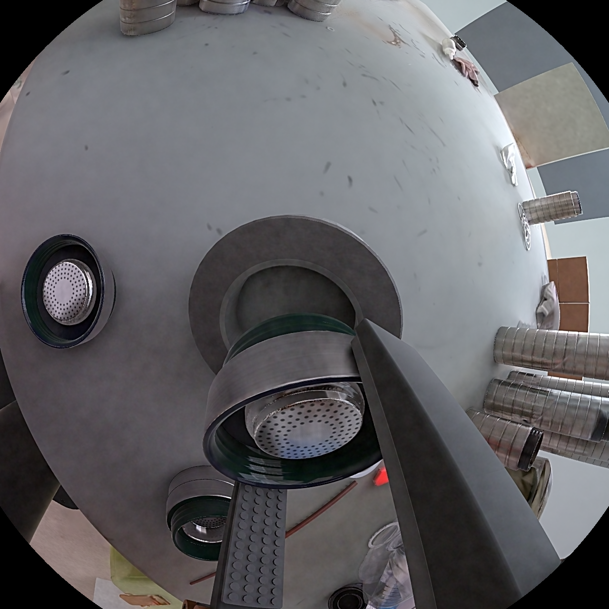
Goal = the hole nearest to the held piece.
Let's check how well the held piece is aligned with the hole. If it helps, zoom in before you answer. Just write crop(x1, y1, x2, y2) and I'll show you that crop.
crop(130, 220, 490, 580)
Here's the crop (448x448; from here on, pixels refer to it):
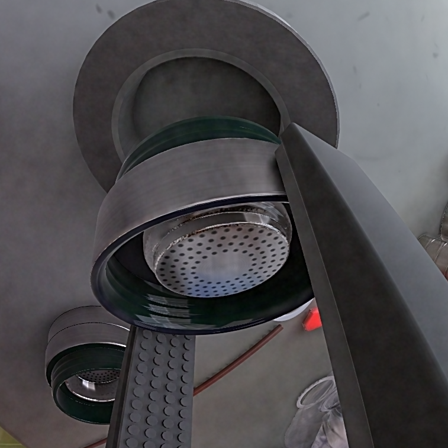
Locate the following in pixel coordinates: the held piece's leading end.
(207, 191)
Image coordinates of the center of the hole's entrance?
(198, 141)
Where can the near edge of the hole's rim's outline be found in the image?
(219, 59)
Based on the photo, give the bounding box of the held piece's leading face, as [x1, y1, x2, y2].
[117, 114, 292, 244]
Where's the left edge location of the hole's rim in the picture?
(118, 117)
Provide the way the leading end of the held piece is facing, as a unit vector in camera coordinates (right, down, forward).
[-0.17, -0.47, 0.87]
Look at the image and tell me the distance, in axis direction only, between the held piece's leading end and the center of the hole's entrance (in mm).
15
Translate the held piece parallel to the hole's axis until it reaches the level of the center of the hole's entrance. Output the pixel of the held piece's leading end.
(212, 168)
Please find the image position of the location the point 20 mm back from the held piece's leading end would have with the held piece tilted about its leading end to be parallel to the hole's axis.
(197, 233)
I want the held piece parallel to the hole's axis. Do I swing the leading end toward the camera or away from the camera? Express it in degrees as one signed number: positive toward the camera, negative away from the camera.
-3.1
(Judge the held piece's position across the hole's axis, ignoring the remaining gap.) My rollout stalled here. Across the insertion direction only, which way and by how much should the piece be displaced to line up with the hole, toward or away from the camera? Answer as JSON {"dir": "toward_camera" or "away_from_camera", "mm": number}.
{"dir": "toward_camera", "mm": 10}
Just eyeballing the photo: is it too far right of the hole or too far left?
It's too far right.
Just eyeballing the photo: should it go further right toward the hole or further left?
It should go further left.
